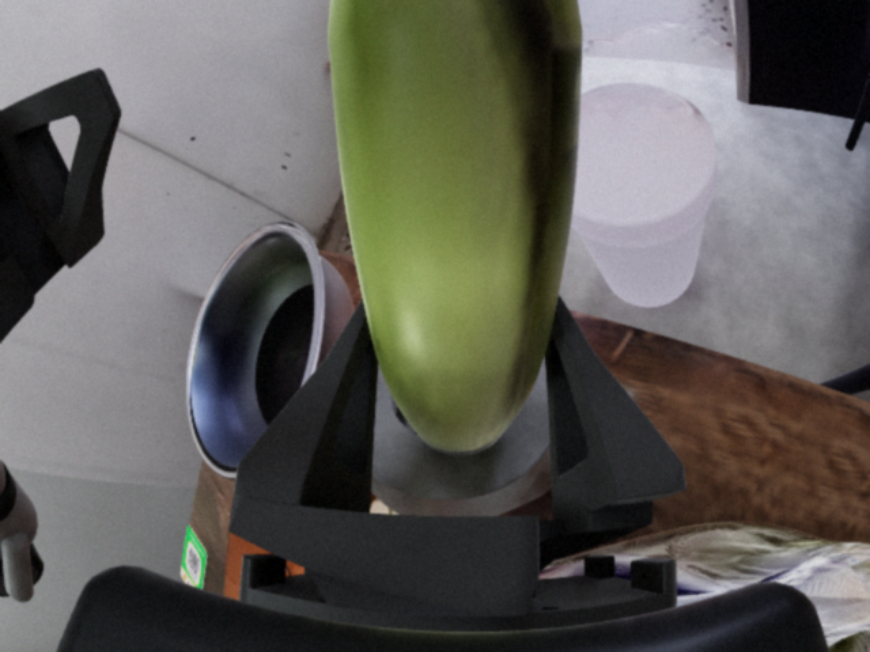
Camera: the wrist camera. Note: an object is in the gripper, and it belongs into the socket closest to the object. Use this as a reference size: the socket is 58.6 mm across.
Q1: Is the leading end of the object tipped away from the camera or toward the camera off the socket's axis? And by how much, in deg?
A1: toward, 3 degrees
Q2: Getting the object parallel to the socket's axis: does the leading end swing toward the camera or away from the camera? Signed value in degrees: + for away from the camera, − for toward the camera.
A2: 3
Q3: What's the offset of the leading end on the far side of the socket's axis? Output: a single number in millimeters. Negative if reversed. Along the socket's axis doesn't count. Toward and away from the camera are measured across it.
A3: -16.8
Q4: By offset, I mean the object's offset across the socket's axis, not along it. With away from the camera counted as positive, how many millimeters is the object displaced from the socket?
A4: -16.8 mm
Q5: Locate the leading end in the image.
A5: (460, 415)
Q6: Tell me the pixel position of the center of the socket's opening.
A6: (448, 389)
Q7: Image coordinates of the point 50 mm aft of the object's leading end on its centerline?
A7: (460, 339)
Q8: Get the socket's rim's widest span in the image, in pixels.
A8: 117 px
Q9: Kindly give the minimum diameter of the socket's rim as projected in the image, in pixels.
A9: 96 px
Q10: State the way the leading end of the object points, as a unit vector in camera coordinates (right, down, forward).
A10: [0.05, 0.73, 0.68]
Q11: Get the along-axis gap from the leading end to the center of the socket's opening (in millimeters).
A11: 2.7 mm
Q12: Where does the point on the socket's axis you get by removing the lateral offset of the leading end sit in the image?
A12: (448, 386)
